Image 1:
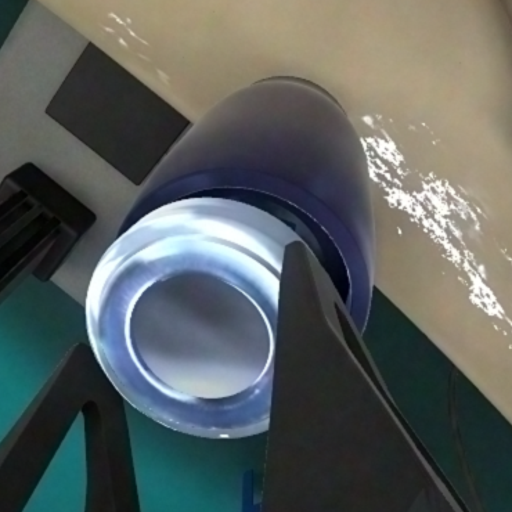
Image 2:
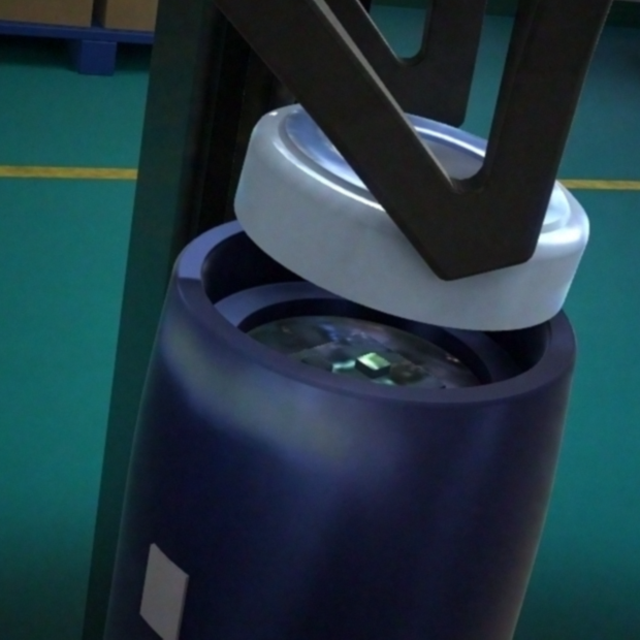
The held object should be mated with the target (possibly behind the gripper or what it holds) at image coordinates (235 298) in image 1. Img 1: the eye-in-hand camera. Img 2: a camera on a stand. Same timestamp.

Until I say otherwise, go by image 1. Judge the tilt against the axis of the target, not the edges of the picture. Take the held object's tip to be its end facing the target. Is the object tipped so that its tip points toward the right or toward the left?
Its tip points toward the right.

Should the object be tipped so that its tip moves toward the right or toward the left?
Its tip should move toward the left.

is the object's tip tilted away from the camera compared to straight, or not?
yes

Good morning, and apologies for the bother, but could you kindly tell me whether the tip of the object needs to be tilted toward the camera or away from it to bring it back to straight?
Toward
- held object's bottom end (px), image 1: [214, 312]
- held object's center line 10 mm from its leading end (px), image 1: [204, 330]
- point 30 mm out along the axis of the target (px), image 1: [211, 364]
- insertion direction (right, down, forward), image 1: [0.29, -0.49, 0.82]
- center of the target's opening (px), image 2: [377, 294]
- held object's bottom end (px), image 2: [400, 241]
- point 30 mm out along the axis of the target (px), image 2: [411, 134]
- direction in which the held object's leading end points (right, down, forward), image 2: [-0.26, 0.88, 0.38]
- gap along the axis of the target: 9.5 mm
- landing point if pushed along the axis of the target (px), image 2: [390, 289]
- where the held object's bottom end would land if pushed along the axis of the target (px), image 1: [221, 294]
